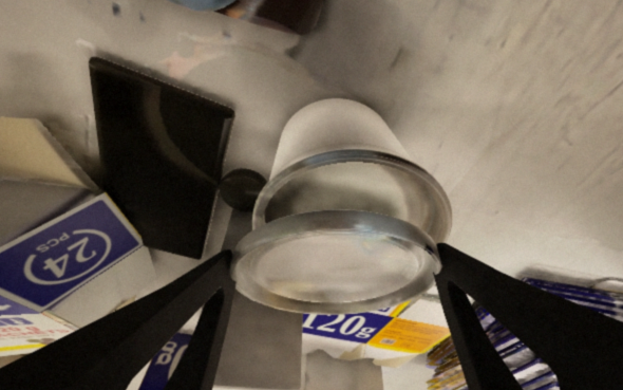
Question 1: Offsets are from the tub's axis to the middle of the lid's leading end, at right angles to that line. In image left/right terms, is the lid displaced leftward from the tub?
Yes

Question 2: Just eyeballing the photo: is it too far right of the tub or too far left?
It's too far left.

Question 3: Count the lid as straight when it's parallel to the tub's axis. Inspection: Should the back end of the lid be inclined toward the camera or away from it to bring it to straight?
The back end should be inclined 10° toward the camera.

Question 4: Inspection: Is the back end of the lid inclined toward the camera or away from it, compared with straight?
The back end is inclined 10° away from the camera.

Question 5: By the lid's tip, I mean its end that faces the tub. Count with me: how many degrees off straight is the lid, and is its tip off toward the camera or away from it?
10 degrees, toward the camera.
